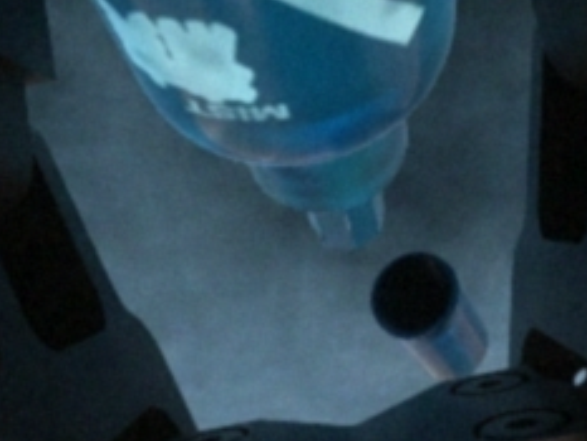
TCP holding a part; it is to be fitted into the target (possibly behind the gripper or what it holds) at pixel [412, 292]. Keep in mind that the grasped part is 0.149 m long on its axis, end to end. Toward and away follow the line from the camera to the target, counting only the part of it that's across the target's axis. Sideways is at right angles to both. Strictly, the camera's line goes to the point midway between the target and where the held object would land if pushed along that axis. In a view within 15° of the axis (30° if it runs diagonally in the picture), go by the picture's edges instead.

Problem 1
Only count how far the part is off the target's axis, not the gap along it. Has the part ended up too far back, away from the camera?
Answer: Yes
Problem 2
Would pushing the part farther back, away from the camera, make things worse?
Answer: Yes
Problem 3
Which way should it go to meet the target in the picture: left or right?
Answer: Right
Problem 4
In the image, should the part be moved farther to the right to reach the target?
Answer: Yes
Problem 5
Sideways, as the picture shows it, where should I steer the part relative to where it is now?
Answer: Further right
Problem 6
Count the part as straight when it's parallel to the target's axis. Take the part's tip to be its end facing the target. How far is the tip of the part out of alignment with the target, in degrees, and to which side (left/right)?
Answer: 11 degrees, left
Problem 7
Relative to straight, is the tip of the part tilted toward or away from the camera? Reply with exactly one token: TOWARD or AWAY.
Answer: AWAY
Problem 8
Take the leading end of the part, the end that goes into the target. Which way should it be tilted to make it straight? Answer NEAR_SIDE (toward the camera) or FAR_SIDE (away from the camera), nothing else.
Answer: NEAR_SIDE
